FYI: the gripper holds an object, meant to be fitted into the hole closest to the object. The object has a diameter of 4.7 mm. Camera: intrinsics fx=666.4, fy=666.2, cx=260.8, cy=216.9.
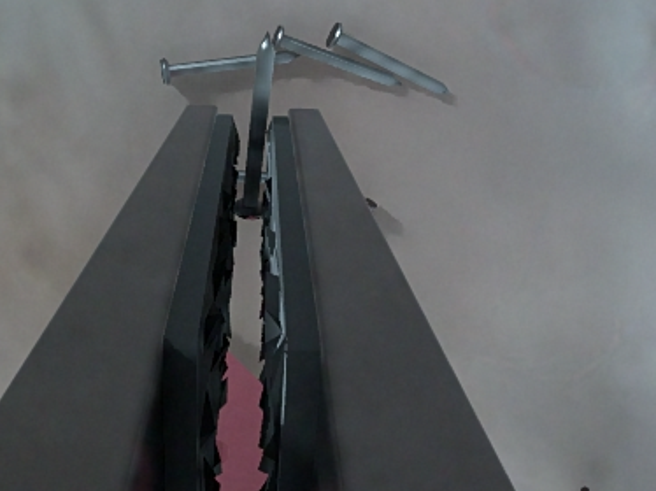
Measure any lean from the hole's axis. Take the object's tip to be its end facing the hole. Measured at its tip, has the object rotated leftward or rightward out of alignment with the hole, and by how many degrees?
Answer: Leftward, 6°
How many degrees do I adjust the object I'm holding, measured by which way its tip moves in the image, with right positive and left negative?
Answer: 6°
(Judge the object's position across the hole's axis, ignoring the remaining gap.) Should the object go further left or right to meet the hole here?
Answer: left
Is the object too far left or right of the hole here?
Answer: right
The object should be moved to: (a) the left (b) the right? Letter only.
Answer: a
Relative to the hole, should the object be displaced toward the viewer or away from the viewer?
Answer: Toward the viewer
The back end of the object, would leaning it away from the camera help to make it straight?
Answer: Yes
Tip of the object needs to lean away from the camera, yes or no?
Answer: No
